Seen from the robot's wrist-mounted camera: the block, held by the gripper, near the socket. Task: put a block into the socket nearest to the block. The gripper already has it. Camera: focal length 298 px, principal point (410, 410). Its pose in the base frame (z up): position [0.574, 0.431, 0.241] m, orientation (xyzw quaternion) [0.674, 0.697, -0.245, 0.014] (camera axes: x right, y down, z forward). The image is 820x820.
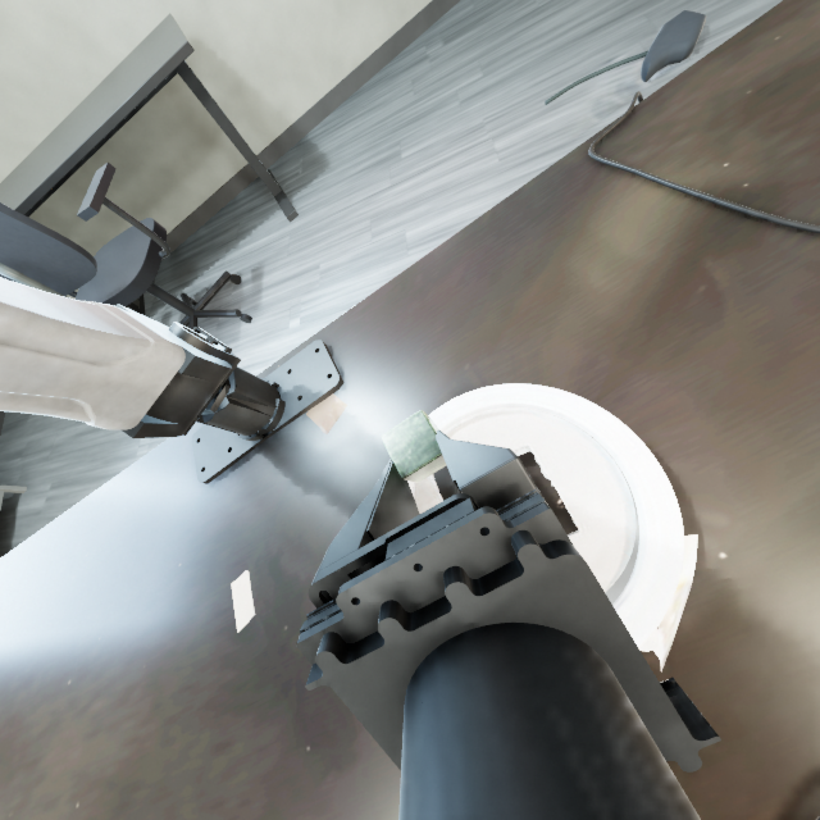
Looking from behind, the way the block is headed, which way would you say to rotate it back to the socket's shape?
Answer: Clockwise.
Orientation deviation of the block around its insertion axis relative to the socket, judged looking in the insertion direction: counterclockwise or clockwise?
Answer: counterclockwise
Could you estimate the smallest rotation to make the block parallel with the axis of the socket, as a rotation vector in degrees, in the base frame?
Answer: [2, -2, 0]
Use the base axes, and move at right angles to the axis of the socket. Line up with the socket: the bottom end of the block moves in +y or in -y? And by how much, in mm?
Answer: 10.9 mm +y
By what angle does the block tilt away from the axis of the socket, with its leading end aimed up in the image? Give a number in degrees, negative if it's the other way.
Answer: +2
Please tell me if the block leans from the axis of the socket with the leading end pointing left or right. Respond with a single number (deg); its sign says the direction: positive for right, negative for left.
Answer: -2
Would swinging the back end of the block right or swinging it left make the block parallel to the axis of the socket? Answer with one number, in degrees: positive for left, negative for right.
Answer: +2
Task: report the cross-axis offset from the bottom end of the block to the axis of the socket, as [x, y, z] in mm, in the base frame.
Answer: [5.5, 10.9, 0.0]
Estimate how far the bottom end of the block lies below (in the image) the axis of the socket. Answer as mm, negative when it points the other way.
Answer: -6.6
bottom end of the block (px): (426, 451)
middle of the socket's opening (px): (456, 470)
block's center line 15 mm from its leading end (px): (419, 447)
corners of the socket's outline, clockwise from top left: (425, 460), (467, 439), (489, 481), (443, 502)
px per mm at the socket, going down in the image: 1.3
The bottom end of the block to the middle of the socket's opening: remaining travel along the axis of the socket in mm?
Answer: Unclear when looking along the axis: roughly 38 to 62 mm. A side view would settle it.
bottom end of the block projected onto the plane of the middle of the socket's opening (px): (442, 462)
